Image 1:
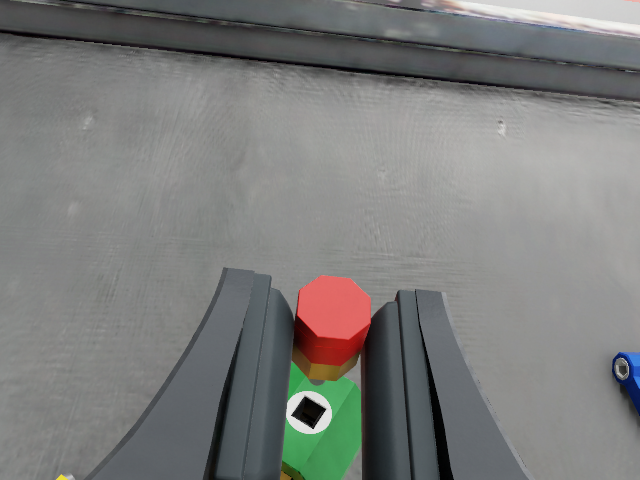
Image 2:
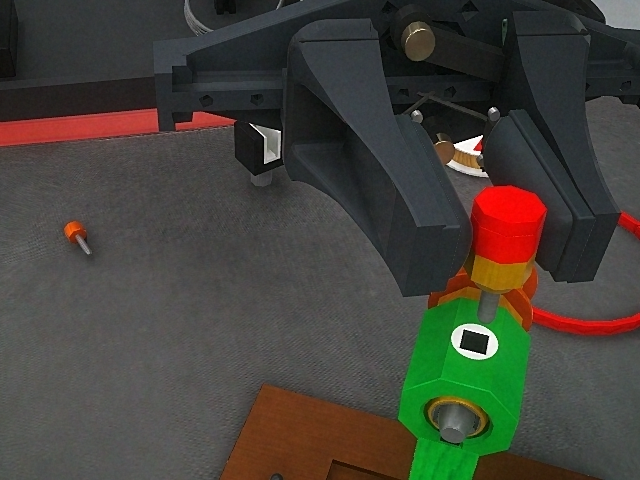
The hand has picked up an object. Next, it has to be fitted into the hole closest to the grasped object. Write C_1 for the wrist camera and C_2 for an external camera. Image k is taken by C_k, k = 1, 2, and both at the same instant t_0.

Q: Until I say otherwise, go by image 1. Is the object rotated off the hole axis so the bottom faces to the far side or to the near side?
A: Far side
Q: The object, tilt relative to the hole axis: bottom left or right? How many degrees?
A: 0 deg
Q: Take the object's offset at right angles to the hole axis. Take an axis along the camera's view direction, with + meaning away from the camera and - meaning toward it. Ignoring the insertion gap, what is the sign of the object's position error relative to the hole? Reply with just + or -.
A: +
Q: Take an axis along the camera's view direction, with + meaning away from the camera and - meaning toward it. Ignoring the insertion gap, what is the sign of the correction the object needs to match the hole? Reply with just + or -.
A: -
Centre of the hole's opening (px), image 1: [309, 411]
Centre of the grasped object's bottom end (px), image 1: [316, 379]
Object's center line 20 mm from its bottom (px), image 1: [325, 343]
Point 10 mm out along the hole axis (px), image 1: [313, 393]
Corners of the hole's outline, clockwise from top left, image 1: [305, 396], [325, 409], [313, 427], [292, 414]
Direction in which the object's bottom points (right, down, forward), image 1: [-0.11, 0.63, 0.77]
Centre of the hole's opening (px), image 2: [474, 341]
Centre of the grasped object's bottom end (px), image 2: [484, 320]
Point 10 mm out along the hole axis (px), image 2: [481, 317]
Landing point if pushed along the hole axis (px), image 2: [476, 349]
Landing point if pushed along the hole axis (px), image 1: [310, 402]
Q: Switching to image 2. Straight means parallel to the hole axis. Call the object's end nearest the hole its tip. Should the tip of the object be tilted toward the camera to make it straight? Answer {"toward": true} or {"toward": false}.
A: {"toward": false}
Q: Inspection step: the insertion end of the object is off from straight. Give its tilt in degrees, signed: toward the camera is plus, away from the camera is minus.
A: 7°
